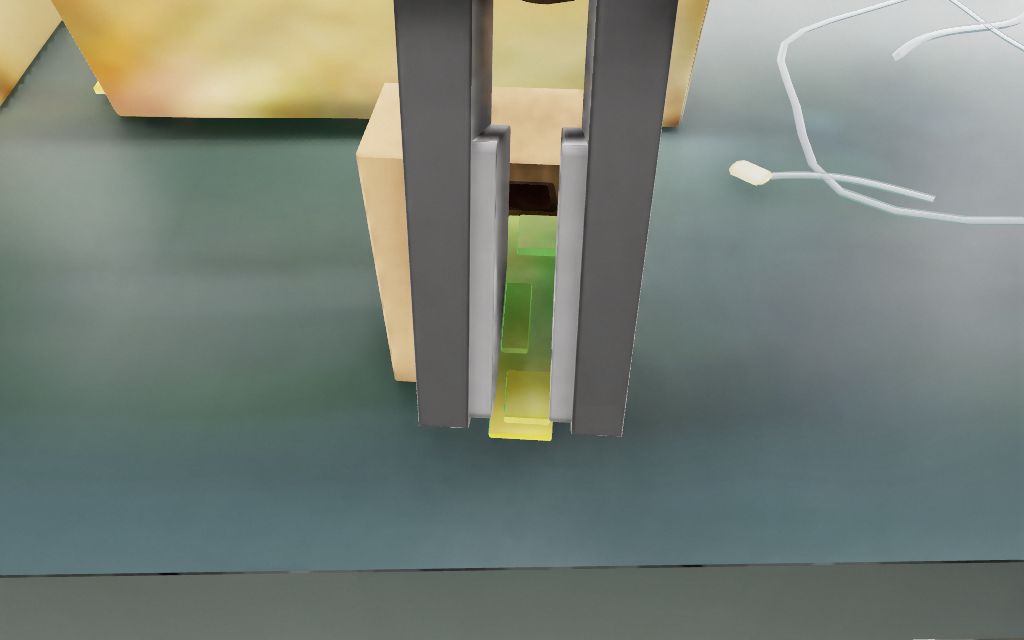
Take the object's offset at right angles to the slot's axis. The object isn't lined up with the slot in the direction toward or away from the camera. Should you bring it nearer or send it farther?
Nearer

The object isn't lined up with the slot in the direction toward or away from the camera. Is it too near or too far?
Too far

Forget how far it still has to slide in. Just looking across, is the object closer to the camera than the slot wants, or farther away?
farther away

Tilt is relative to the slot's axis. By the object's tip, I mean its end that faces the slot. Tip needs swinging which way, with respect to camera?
Away from the camera.

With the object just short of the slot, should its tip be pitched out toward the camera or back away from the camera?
Back away from the camera

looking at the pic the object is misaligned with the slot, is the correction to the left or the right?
to the left

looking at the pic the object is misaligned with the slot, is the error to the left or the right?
to the right
